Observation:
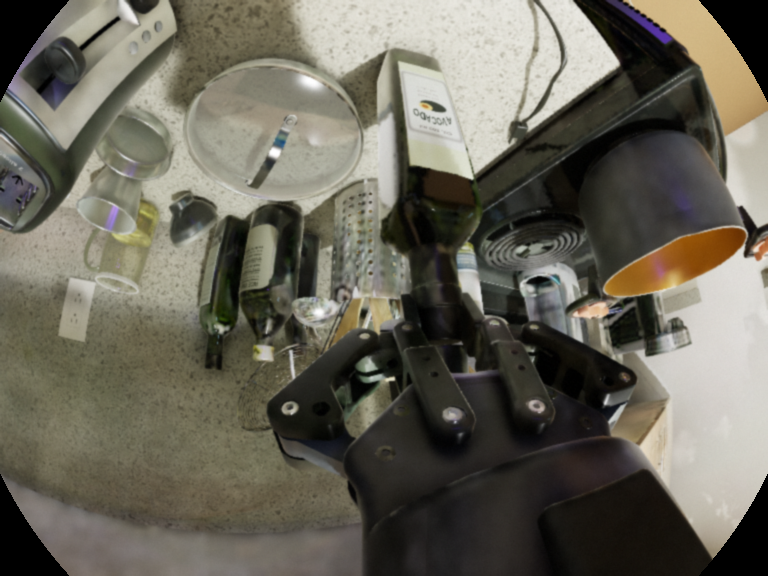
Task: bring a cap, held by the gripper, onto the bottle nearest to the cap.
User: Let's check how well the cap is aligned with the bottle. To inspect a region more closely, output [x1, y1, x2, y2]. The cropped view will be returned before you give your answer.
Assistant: [400, 290, 500, 390]
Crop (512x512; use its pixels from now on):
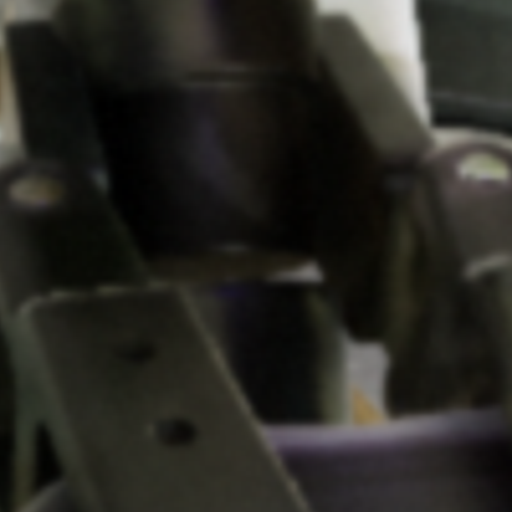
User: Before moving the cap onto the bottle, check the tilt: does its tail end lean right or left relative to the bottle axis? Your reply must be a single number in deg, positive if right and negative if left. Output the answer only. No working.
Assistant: 0
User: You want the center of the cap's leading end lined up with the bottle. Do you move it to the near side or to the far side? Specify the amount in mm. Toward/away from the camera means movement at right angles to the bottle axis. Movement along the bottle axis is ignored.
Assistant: Unclear from this view: somewhere between 10.0 mm to the near side and 6.0 mm to the far side. A closer look or another angle would help.
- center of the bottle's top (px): [201, 271]
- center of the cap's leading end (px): [201, 299]
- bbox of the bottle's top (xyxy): [88, 250, 315, 288]
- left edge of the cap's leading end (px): [61, 308]
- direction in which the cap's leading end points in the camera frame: [-0.02, -0.94, 0.33]
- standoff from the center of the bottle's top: 3.3 mm
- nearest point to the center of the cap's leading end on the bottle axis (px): [203, 301]
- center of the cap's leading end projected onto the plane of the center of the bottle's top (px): [199, 268]
